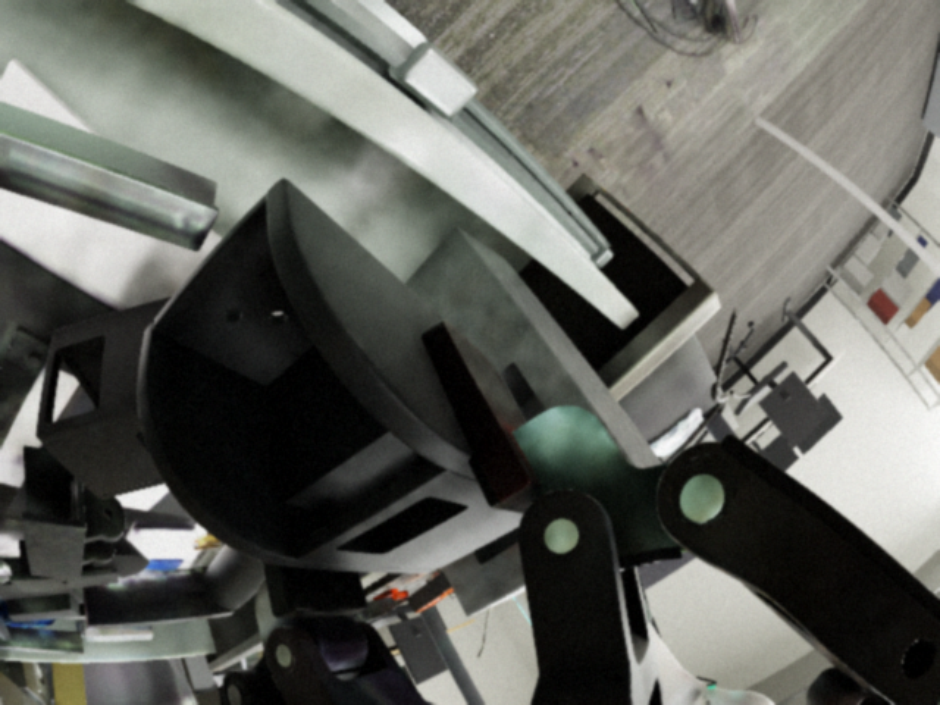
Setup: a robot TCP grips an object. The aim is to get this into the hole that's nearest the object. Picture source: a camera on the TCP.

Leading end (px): (462, 468)
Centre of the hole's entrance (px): (497, 465)
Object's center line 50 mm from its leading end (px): (337, 415)
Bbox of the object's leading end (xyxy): [381, 364, 568, 574]
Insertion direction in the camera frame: [0.59, 0.21, 0.78]
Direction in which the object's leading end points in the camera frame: [0.47, 0.41, 0.78]
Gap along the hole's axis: 19.2 mm
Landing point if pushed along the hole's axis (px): (500, 468)
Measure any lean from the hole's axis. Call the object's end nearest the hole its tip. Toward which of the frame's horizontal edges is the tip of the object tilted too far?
Toward the bottom edge
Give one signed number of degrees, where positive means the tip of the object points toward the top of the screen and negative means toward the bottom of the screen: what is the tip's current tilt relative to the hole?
-11
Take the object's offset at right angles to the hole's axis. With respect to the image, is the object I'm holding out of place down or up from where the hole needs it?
down
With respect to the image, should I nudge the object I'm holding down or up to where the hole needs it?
up
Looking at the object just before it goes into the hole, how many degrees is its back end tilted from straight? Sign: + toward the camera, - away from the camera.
+8°
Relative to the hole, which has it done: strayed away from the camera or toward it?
toward
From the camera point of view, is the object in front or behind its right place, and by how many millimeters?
In front, 1.0 mm
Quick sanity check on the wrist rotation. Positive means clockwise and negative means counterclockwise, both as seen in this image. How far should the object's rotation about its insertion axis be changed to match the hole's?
-2°
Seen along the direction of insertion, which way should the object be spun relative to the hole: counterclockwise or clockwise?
It should be spun counterclockwise.
